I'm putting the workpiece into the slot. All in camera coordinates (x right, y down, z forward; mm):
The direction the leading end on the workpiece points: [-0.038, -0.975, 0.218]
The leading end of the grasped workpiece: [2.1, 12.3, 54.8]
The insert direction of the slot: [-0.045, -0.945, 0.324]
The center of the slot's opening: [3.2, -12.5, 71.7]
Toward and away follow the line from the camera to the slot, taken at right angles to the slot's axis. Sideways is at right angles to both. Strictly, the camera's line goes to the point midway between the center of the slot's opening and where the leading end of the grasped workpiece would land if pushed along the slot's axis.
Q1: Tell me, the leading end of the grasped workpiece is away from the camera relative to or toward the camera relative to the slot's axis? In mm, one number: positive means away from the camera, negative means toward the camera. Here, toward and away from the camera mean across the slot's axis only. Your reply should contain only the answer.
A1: -8
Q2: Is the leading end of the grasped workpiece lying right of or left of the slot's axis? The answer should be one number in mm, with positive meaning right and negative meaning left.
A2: -2
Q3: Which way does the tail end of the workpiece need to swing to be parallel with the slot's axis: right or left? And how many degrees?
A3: right, 1°
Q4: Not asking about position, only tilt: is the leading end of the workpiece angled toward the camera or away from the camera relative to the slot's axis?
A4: toward
